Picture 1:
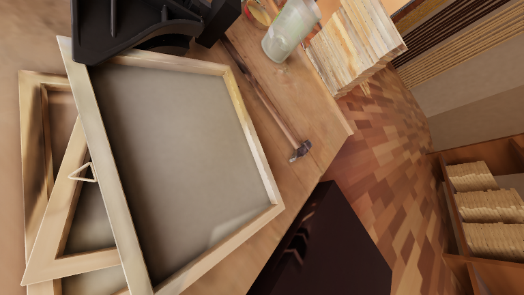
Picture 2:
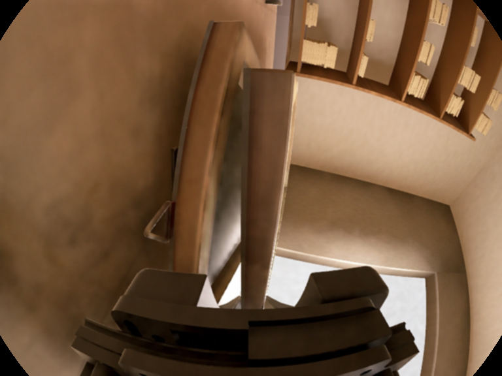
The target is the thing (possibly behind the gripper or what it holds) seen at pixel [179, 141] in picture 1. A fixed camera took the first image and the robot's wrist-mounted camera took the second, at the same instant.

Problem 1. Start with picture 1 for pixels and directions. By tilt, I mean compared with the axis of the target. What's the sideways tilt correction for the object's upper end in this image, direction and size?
Left, 4°
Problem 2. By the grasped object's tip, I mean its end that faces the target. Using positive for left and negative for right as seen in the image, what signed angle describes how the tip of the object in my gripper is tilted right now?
4°
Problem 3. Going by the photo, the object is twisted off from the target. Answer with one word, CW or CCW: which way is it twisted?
CCW
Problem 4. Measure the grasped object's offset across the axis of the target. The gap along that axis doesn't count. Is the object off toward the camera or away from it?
toward
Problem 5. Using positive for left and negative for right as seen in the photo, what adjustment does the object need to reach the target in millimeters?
+16 mm
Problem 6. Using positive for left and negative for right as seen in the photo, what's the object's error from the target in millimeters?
-16 mm
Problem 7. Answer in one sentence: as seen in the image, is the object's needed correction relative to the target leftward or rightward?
Its needed correction is leftward.
